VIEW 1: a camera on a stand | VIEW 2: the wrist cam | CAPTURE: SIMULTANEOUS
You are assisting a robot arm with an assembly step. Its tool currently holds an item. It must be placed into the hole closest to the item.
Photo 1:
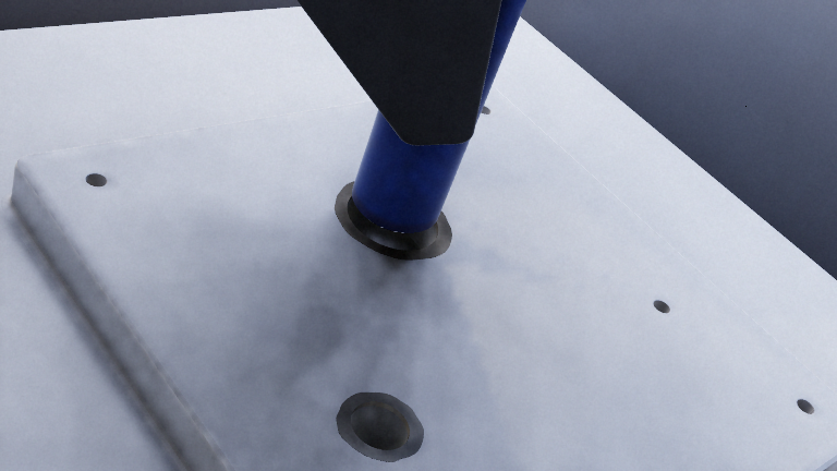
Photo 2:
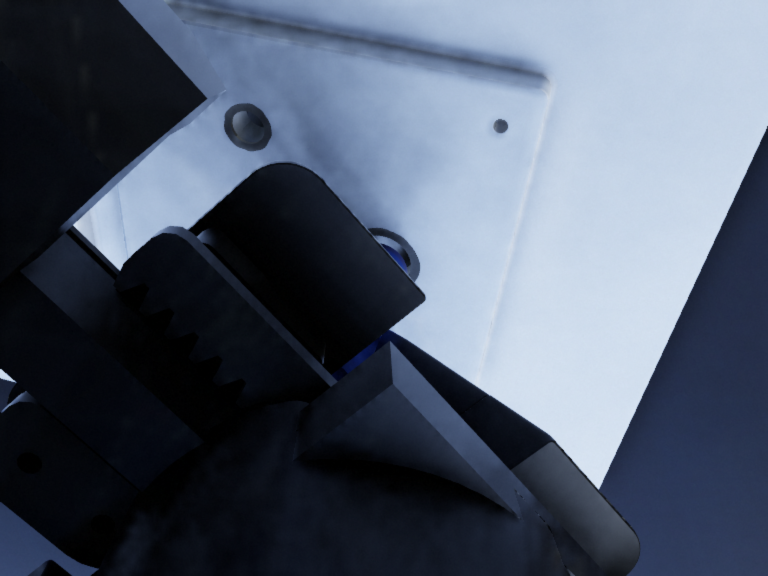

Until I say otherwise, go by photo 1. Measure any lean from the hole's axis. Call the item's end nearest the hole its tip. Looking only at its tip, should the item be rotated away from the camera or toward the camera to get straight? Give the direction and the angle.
Toward the camera, 4°
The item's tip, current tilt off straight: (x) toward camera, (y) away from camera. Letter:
y
